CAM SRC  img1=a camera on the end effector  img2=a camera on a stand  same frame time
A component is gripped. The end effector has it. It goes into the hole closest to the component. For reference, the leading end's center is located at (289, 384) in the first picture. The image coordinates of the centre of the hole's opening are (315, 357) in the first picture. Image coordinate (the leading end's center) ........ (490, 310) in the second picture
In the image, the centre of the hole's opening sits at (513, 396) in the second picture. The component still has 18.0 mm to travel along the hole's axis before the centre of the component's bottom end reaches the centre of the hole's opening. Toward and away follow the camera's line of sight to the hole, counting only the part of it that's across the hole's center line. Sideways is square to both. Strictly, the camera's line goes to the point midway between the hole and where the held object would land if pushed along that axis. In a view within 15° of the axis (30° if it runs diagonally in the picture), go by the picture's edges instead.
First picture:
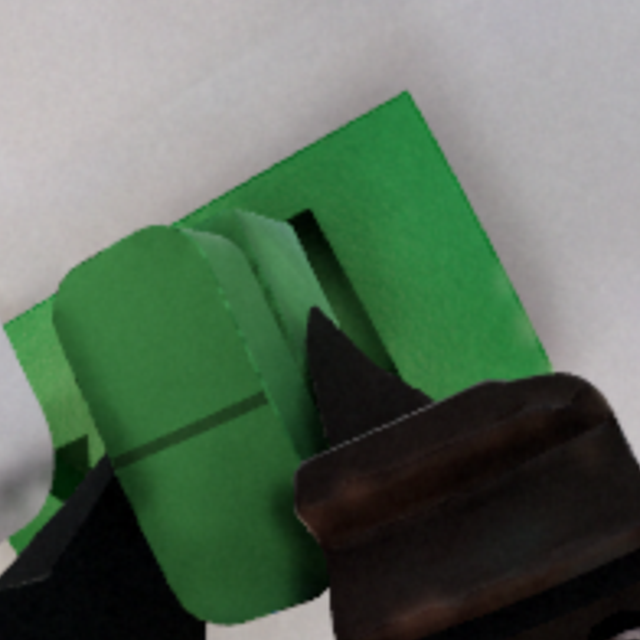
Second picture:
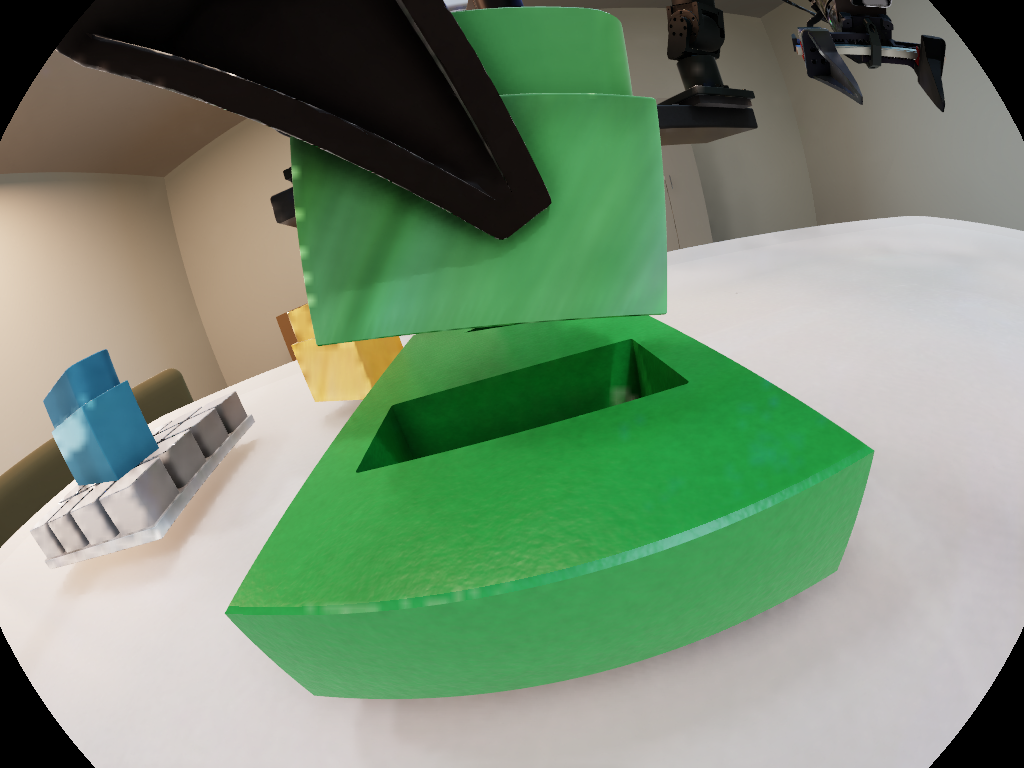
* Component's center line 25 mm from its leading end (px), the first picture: (253, 401)
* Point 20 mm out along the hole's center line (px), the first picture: (301, 381)
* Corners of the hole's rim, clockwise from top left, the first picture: (193, 271), (309, 206), (435, 441), (319, 493)
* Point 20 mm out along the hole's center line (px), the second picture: (486, 303)
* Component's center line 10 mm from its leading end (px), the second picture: (485, 260)
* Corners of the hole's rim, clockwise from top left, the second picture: (391, 405), (631, 338), (690, 382), (354, 473)
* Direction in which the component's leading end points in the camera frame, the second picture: [0.08, 0.93, 0.36]
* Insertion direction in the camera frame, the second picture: [0.27, 0.90, 0.35]
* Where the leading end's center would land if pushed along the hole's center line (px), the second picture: (513, 390)
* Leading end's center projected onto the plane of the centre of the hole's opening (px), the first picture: (302, 362)
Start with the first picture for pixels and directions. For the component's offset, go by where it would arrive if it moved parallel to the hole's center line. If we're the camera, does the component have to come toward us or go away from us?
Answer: toward us
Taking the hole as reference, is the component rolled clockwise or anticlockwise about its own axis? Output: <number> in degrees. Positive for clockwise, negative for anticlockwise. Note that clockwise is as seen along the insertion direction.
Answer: 1
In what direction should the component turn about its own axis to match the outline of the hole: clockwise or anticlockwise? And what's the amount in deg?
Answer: 1° anticlockwise
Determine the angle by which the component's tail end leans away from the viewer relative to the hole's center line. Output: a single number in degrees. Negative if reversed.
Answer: -6
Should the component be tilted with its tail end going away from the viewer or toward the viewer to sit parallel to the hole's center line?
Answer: Away
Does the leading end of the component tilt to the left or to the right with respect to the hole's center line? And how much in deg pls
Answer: 9° right
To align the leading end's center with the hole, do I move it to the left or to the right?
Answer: Right
